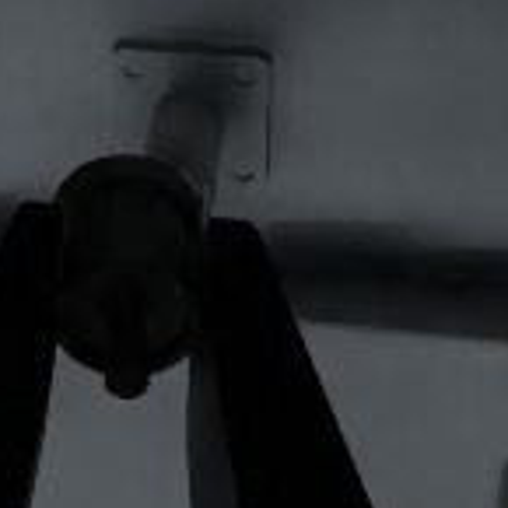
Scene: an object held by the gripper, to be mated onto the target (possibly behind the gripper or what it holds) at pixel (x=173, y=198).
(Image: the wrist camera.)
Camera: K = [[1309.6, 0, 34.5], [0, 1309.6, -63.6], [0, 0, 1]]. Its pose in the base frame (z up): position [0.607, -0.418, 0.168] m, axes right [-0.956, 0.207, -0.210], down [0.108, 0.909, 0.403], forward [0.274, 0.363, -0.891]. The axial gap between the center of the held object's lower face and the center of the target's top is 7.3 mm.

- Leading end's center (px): [125, 213]
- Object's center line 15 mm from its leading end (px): [126, 322]
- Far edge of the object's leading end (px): [113, 270]
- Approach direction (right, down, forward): [0.21, -0.40, 0.89]
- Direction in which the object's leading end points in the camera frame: [0.06, -0.44, 0.89]
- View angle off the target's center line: 36°
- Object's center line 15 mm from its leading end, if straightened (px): [99, 315]
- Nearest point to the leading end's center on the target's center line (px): [164, 241]
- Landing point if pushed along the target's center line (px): [136, 170]

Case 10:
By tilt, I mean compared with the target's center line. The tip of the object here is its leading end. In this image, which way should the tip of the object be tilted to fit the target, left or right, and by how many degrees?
Right, 9 degrees

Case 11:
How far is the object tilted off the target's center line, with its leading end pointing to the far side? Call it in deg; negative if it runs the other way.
-1

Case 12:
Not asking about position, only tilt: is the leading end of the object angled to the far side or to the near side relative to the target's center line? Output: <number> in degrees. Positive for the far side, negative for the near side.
-1

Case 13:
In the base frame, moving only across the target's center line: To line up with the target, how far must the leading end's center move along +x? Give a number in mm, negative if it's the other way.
-3.3

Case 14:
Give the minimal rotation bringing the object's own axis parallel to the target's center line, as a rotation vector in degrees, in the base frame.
[4, 8, 0]

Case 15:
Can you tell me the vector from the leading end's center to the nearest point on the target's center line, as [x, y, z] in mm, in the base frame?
[-3.3, 3.5, 0.0]

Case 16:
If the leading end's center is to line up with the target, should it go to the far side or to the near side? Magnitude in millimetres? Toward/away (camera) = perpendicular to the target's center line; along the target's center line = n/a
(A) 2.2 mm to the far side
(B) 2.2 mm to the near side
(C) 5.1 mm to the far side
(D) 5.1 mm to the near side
A

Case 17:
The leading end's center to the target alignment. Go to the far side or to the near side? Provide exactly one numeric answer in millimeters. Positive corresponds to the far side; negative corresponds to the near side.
2.2

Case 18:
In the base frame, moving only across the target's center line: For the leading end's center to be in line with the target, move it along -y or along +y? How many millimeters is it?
3.5 mm +y
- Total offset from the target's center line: 4.8 mm
